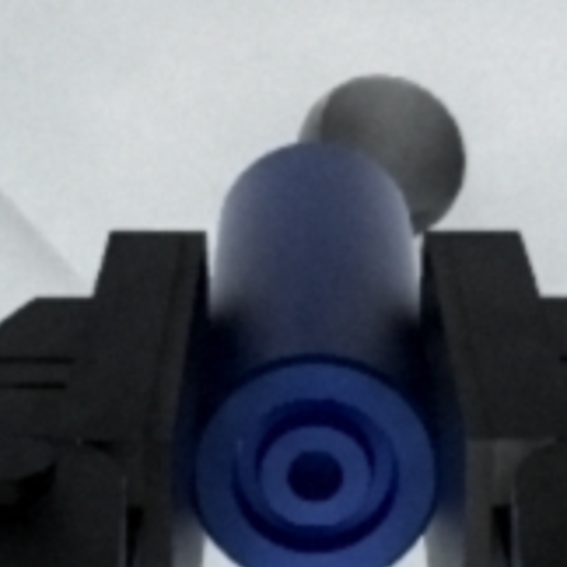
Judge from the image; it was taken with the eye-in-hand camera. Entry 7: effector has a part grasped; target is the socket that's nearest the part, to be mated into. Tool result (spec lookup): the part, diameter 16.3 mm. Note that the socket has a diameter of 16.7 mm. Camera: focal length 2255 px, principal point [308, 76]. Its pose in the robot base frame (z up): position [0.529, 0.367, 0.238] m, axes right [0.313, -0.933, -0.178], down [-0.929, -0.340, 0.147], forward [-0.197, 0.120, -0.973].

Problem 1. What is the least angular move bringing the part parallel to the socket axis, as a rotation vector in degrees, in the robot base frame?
[-12, 2, 0]
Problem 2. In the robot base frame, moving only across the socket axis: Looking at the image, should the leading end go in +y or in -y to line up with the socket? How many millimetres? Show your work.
Move right ≈ 0.5 mm, along [0.32, -0.95, 0.00]
Move down in the image ≈ -0.1 mm, along [-0.95, -0.32, 0.00]
y: 0.5 × -0.95 + -0.1 × -0.32 = -0.4 mm
Final answer: -y, 0.4 mm
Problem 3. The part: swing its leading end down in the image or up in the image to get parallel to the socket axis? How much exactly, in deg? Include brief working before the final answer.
Leading end at [314, 232]
30 mm back along its center line: [314, 366]
If it were straight, that would be at [240, 322]
The difference has a component of 42.5 px down in the image
At about 13.58 px/mm, that's 42.5 / 13.58 = 3.1 mm
Its rear end leans asin(3.1 / 30) = 6° that way, so its leading end points up in the image
Final answer: Down, 6°
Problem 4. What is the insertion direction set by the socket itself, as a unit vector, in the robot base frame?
[0.00, 0.00, -1.00]
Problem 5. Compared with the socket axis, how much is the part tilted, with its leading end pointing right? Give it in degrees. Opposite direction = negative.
-10
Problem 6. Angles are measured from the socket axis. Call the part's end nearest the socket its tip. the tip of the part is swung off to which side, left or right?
left
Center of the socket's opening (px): [379, 158]
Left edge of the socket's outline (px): [295, 156]
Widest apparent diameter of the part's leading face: 193 px
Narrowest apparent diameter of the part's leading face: 182 px
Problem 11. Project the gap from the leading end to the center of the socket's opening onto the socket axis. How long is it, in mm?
Hard to tell from nearly end-on: probably 28 to 52 mm. A side view would help.
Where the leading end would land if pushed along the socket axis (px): [374, 159]
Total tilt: 12°
